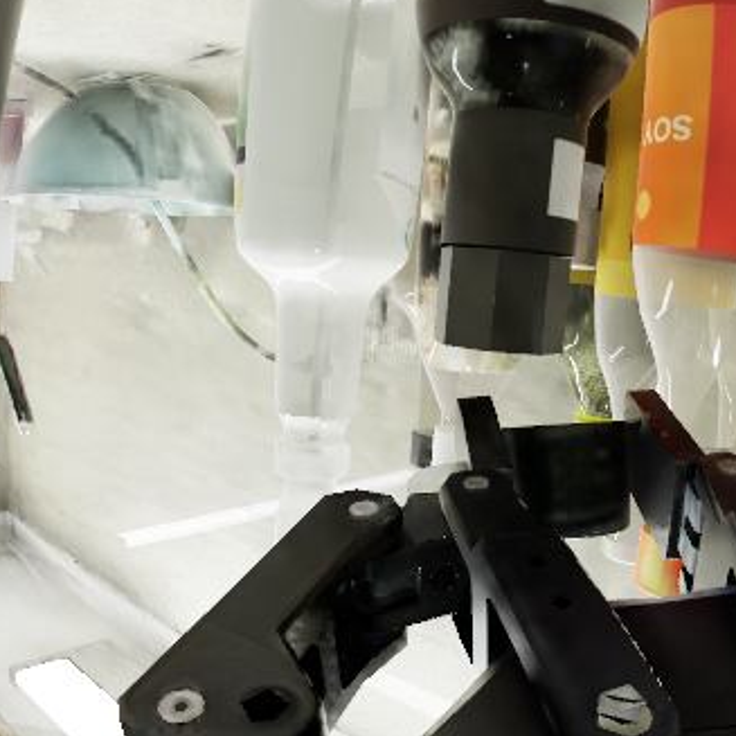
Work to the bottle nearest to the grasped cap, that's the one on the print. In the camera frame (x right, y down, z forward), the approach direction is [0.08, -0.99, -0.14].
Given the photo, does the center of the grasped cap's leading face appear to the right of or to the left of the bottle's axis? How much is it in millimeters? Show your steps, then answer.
Leading end at [554, 425], bottle at [497, 346]
Gap along the axis ≈ 16.6 mm
Pushed straight on, it lands at [561, 352]
Its miss has a component of 64.8 px to the right
Scale that way ≈ 4.51 px/mm
Offset = 64.8 / 4.51 = 14.4 mm
Final answer: 14.4 mm right
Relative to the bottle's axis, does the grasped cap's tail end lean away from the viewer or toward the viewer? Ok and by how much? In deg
11 deg toward
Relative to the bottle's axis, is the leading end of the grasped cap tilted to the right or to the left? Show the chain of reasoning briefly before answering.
Leading end at [554, 425]
20 mm back along its center line: [558, 513]
If it were straight, that would be at [543, 509]
The difference has a component of 14.6 px to the right
At about 4.35 px/mm, that's 14.6 / 4.35 = 3.4 mm
Its tail end leans asin(3.4 / 20) = 10° that way, so its leading end points to the left
Final answer: left
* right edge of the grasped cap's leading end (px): [628, 420]
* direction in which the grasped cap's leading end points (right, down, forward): [-0.06, -1.00, 0.08]
